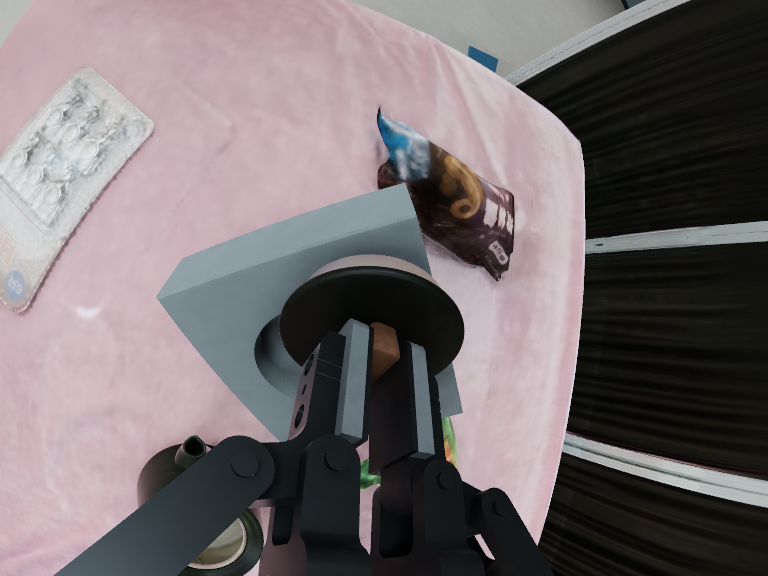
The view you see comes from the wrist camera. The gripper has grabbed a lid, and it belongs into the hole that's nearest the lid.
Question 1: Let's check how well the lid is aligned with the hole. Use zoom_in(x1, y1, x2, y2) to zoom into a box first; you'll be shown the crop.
zoom_in(200, 10, 650, 460)
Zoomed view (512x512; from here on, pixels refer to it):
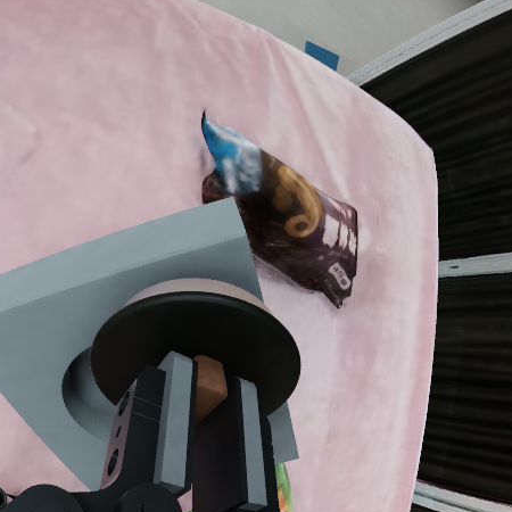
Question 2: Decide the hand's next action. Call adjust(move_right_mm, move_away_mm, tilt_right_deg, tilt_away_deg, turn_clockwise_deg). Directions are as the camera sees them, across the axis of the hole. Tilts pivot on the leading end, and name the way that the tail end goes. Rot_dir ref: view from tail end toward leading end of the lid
adjust(-16.3, 35.0, 4, -7, 0)
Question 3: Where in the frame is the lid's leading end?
(196, 343)
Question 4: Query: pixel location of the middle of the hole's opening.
(147, 402)
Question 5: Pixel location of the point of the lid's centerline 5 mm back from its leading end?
(195, 356)
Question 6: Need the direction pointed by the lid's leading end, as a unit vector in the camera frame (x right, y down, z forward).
[0.02, -0.68, 0.74]
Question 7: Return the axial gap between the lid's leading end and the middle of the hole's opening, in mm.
7 mm
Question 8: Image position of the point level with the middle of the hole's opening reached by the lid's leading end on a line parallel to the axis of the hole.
(195, 329)
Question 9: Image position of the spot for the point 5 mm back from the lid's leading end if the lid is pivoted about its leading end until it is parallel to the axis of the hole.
(197, 354)
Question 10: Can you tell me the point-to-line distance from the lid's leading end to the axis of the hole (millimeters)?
39 mm
